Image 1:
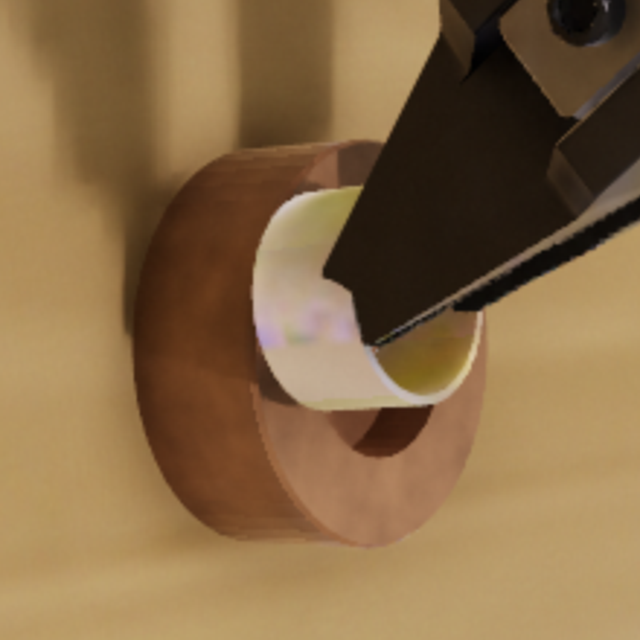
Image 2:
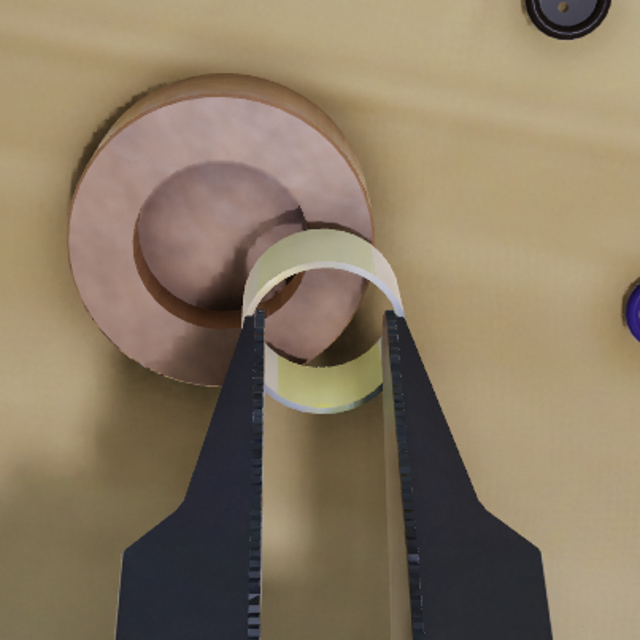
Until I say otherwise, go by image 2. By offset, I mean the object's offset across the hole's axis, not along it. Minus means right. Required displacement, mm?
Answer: 12.8 mm
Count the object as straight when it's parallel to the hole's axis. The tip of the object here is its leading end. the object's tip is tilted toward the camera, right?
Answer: yes
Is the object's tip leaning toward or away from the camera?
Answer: It's leaning toward the camera.
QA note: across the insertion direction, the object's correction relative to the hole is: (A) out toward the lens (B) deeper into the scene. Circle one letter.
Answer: A
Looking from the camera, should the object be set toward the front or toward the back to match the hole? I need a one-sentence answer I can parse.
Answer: It should be set toward the front.
